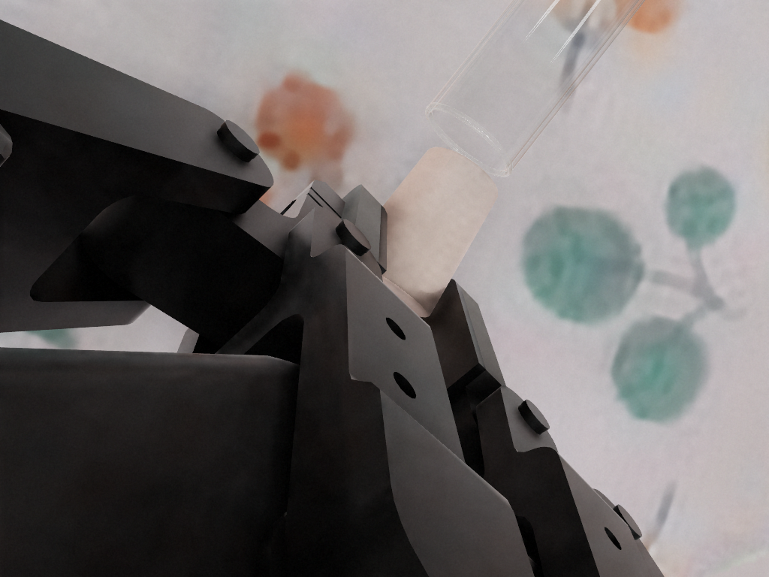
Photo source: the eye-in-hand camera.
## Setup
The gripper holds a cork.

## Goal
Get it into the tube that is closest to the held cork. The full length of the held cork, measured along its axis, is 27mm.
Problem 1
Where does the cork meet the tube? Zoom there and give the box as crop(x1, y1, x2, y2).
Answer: crop(310, 80, 600, 370)
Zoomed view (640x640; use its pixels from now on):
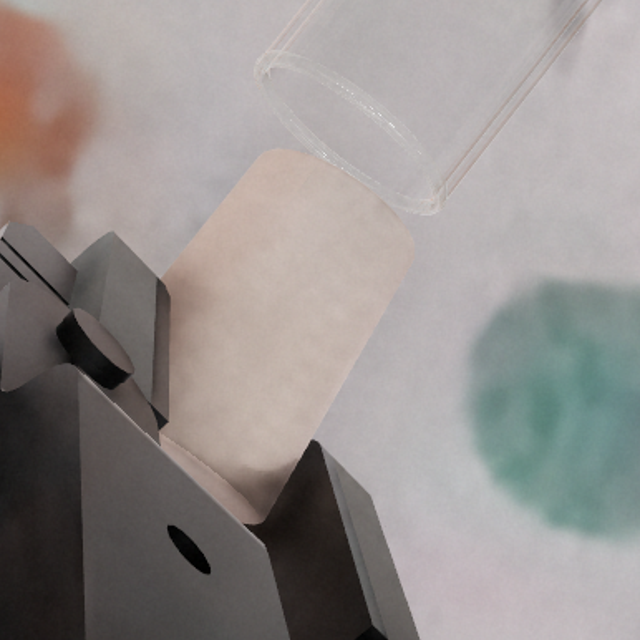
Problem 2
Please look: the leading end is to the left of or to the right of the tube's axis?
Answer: Right
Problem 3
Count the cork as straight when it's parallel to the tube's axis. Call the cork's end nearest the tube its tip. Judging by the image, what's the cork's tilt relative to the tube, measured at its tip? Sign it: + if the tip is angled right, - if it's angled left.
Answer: -4°
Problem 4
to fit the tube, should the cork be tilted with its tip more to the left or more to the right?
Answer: right
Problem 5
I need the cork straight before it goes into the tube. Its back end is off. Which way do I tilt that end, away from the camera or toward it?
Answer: Away from the camera.
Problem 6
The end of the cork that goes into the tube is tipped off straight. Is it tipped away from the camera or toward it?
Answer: away
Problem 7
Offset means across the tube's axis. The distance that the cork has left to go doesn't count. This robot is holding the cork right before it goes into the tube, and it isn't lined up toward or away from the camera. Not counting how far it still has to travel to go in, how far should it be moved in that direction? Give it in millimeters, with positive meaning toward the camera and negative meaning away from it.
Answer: +4 mm
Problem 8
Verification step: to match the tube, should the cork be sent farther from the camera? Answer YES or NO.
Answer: NO
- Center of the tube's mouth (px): (345,140)
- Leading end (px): (338,205)
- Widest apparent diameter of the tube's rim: 208 px
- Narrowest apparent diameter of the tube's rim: 60 px
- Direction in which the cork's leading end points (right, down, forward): [0.56, -0.81, 0.16]
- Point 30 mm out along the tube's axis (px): (122,423)
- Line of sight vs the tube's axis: 74°
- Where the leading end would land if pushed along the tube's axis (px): (363,173)
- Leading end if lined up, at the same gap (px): (319,173)
